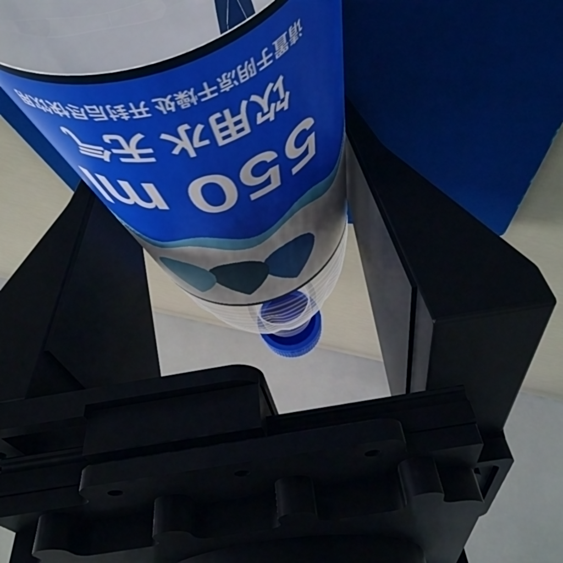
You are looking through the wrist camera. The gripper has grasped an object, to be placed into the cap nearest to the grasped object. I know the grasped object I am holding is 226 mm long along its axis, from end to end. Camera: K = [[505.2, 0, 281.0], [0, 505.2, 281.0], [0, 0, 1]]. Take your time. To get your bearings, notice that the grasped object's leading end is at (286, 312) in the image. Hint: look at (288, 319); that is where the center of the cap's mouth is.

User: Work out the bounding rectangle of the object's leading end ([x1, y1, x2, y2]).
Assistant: [260, 288, 311, 336]
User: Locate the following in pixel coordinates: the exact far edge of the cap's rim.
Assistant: (280, 296)
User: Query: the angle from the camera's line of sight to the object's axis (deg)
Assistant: 20 deg
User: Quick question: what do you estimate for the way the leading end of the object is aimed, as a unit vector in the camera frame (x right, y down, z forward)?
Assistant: [0.13, 0.37, 0.92]
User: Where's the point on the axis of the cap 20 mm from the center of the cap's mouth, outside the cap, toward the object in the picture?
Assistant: (284, 305)
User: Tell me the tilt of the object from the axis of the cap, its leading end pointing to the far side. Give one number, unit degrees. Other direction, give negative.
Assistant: 1
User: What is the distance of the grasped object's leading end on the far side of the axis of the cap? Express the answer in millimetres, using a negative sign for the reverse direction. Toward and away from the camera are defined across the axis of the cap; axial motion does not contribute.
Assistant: 3
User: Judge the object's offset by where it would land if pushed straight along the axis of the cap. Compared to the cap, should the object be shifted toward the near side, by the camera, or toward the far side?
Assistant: Toward the near side, 3 mm.
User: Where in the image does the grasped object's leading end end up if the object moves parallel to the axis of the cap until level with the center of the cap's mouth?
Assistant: (286, 313)
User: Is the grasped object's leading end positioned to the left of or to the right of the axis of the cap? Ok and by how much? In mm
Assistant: 0 mm
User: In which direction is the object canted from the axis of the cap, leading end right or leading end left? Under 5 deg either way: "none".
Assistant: none
